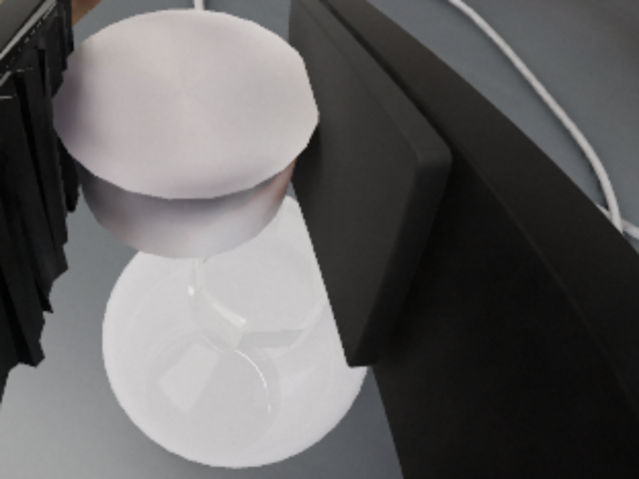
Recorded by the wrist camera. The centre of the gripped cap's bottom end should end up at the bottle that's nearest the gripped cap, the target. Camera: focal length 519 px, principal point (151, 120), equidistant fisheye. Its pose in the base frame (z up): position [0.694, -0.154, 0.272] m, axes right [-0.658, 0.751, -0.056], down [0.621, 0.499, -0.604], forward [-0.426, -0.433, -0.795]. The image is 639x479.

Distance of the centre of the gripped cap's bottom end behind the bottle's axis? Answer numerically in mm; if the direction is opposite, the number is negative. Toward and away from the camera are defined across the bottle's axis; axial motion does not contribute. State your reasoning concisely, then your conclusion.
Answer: Lower end at (184, 166), bottle at (268, 260)
Gap along the axis ≈ 15.0 mm
Pushed straight on, it lands at (184, 212)
Its miss has a component of 35.1 px away from the viewer
Scale that way ≈ 5.28 px/mm
Offset = 35.1 / 5.28 = 6.6 mm
Final answer: 6.6
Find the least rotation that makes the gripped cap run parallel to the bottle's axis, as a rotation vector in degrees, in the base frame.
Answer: [-3, 5, 0]
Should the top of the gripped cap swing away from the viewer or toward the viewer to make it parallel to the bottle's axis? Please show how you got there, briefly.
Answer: Lower end at (184, 166)
10 mm back along its center line: (184, 121)
If it were straight, that would be at (184, 127)
The difference has a component of 6.0 px away from the viewer
At about 5.96 px/mm, that's 6.0 / 5.96 = 1.0 mm
Its top leans asin(1.0 / 10) = 6° that way, so its lower end points toward the viewer
Final answer: toward
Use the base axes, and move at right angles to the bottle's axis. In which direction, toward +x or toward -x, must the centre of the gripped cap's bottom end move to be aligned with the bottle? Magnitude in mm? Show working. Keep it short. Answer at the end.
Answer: Move to the right ≈ 15.6 mm, along [-0.48, 0.88, 0.00]
Move away from the viewer ≈ -6.7 mm, along [-0.88, -0.48, 0.00]
x: 15.6 × -0.48 + -6.7 × -0.88 = -1.6 mm
Final answer: 1.6 mm -x
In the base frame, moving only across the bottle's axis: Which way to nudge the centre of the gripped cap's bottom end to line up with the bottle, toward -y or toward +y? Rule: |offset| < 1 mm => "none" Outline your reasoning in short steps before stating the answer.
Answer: Move to the right ≈ 15.6 mm, along [-0.48, 0.88, 0.00]
Move away from the viewer ≈ -6.7 mm, along [-0.88, -0.48, 0.00]
y: 15.6 × 0.88 + -6.7 × -0.48 = 16.9 mm
Final answer: +y
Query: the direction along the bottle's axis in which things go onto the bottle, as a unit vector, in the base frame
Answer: [0.00, 0.00, -1.00]
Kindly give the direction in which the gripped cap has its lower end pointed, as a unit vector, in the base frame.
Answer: [0.08, 0.06, -0.99]
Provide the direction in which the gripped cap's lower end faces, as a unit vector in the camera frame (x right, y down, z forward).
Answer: [0.04, 0.68, 0.73]
